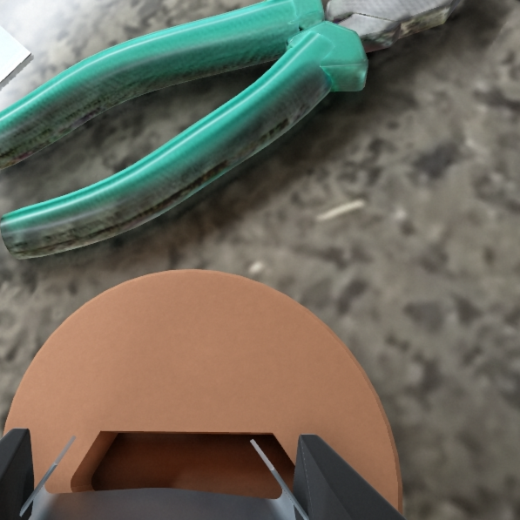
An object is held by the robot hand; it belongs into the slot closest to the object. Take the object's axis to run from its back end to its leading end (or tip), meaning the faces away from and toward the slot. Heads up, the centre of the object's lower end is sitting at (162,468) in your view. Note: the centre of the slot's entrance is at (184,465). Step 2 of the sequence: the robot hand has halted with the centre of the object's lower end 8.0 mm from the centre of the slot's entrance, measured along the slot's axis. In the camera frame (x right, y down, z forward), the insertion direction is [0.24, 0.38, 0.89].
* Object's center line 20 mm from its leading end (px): (162,499)
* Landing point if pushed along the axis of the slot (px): (170,467)

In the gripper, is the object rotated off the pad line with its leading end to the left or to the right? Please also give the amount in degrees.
0 degrees

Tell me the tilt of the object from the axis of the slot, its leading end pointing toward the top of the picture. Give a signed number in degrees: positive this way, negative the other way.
12

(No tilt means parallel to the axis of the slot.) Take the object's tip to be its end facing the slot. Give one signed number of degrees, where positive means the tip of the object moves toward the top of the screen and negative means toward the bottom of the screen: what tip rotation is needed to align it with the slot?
-12

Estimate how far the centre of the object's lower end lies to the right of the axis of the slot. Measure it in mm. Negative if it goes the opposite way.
-2.8

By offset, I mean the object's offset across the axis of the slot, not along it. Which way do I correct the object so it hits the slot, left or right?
right

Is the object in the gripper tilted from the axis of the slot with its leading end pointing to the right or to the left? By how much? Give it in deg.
Left, 11 degrees

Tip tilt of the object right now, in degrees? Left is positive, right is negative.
+11°
